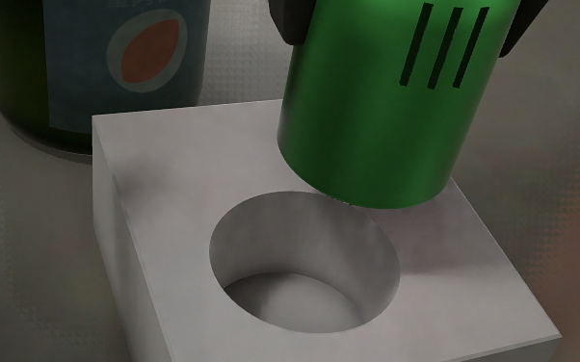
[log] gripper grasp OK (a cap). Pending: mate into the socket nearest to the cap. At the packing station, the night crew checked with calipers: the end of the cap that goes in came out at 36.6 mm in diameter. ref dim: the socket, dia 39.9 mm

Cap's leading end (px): (365, 148)
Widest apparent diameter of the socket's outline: 193 px
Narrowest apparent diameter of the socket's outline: 138 px
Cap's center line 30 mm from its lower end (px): (402, 20)
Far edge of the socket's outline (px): (323, 195)
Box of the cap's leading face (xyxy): [276, 93, 451, 211]
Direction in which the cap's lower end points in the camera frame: [-0.20, 0.70, 0.69]
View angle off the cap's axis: 52.3°
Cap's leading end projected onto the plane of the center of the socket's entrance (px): (346, 216)
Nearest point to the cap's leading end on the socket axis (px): (323, 187)
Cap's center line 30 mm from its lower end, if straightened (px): (400, 19)
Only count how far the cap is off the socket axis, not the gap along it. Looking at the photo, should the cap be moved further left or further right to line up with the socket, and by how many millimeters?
Further left, 6.0 mm
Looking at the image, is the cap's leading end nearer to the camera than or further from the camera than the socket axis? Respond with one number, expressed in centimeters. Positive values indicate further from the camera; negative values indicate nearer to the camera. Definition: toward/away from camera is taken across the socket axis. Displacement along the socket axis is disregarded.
+1.52
